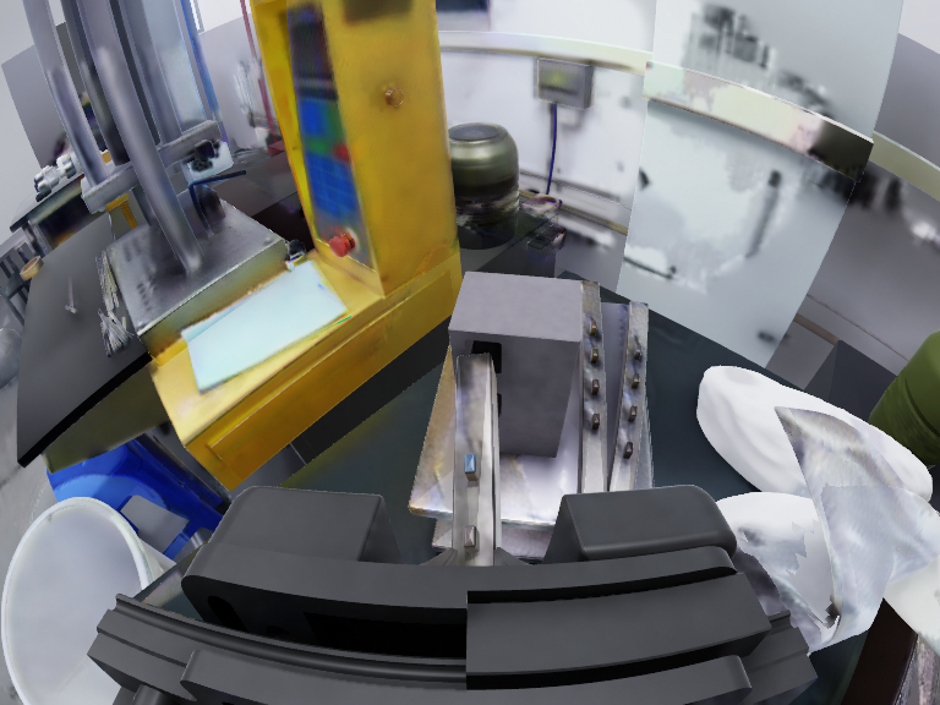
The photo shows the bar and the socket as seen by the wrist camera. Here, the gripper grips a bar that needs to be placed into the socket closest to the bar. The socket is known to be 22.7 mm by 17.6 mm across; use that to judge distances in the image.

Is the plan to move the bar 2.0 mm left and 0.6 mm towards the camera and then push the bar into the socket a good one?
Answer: Not yet. That move goes the wrong way. Tilt the bar's rear end 10.1° left, pivoting on its leading end. Turn it 6.9° clockwise, as seen from its rear end. Shift the bar 2.0 mm right and 0.6 mm towards the camera. Then slide it straight in.
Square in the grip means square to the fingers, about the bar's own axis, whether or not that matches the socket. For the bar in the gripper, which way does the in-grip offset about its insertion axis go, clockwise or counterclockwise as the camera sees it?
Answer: counterclockwise
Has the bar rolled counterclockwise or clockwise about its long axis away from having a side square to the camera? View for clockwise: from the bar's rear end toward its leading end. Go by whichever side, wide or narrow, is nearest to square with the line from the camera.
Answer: counterclockwise
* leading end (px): [477, 367]
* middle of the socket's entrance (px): [483, 357]
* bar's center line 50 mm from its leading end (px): [477, 462]
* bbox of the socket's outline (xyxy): [464, 339, 501, 374]
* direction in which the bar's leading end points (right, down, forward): [0.00, -0.76, 0.64]
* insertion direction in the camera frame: [0.18, -0.74, 0.65]
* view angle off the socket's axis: 49.4°
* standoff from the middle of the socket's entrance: 6.4 mm
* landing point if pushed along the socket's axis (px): [479, 357]
